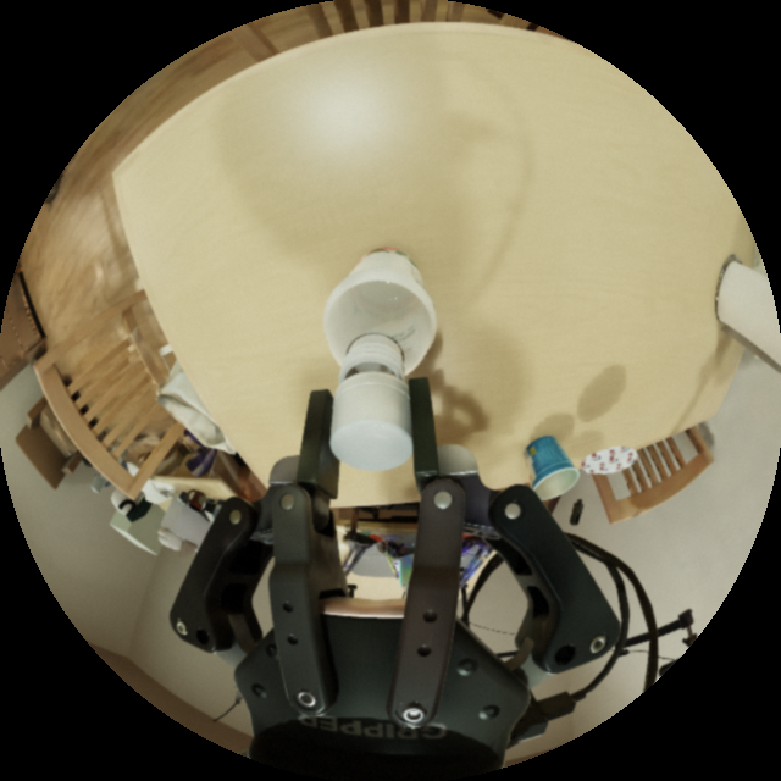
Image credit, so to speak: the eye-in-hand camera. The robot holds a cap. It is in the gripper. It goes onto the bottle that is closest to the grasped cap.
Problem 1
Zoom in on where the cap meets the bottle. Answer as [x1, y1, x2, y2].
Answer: [270, 310, 430, 470]
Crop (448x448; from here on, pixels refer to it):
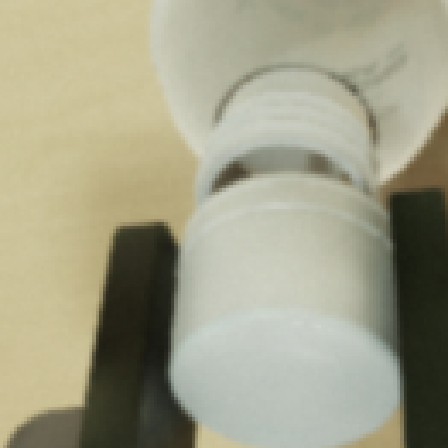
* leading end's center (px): (294, 260)
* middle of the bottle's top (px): (284, 212)
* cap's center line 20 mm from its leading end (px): (287, 372)
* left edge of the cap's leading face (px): (181, 249)
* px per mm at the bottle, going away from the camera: 5.8
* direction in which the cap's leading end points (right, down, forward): [0.01, -0.67, 0.74]
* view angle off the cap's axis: 44.6°
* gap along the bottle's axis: 2.1 mm
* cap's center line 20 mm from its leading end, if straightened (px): (284, 361)
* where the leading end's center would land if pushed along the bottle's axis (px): (295, 251)
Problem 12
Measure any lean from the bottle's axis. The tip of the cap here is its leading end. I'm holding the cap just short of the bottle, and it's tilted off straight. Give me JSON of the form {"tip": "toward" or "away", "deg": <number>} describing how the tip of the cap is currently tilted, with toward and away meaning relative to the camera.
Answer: {"tip": "toward", "deg": 5.8}
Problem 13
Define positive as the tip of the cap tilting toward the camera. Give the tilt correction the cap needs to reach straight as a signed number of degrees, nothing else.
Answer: -5.8
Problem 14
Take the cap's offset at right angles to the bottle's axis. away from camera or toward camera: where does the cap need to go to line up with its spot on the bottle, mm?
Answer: toward camera, 6.8 mm
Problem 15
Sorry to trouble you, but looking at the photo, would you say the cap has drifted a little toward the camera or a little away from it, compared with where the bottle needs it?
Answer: away
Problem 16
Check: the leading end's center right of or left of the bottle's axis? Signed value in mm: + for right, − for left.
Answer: +2.2
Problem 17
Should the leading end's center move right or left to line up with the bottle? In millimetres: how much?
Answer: left, 2.2 mm
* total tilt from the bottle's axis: 5.9°
